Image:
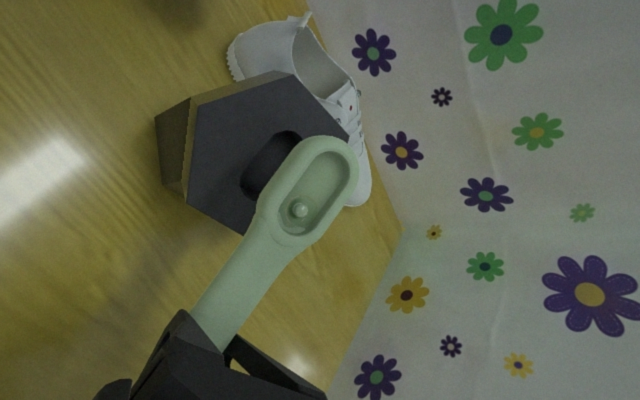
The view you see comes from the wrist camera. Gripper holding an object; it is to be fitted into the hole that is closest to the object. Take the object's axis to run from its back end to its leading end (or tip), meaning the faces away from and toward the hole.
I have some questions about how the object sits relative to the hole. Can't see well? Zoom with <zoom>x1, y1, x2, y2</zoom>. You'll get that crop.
<zoom>200, 110, 370, 280</zoom>
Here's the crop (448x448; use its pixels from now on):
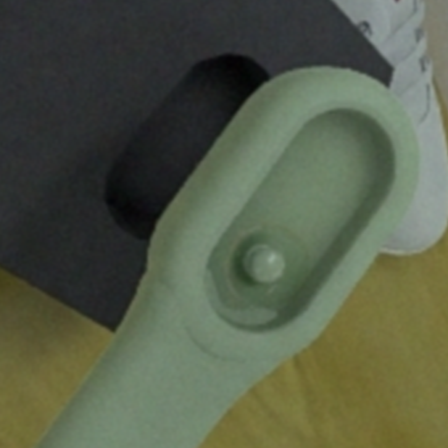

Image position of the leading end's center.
(246, 192)

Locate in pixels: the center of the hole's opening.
(195, 151)

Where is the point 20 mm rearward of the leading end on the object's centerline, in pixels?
(270, 205)

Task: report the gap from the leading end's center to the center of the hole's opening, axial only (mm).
27.7

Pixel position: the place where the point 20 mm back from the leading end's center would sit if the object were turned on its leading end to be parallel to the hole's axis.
(278, 224)

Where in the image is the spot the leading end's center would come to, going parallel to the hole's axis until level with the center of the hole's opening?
(209, 156)

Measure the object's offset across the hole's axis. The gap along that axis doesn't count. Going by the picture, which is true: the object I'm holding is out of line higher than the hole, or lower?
lower

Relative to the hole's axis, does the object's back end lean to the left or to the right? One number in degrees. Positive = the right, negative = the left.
-4

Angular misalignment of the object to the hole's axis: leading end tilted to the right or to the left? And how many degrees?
4° right

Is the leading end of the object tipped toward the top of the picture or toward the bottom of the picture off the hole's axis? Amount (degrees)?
13° down
